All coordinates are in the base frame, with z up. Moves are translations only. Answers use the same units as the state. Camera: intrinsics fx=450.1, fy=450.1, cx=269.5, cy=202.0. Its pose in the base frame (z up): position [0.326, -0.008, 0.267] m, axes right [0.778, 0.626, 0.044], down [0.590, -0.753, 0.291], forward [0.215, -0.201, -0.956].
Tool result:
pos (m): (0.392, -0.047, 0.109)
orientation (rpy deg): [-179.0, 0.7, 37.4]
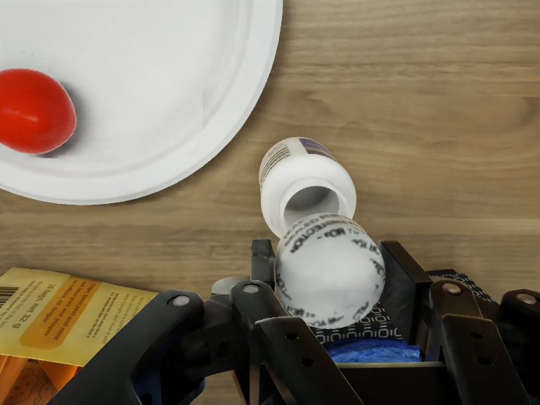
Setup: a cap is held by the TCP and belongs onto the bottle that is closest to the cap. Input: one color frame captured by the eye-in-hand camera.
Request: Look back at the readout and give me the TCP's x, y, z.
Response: (0.392, -0.047, 0.109)
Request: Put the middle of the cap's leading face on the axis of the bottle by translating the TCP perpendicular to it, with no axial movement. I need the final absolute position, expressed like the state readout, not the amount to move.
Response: (0.388, -0.041, 0.109)
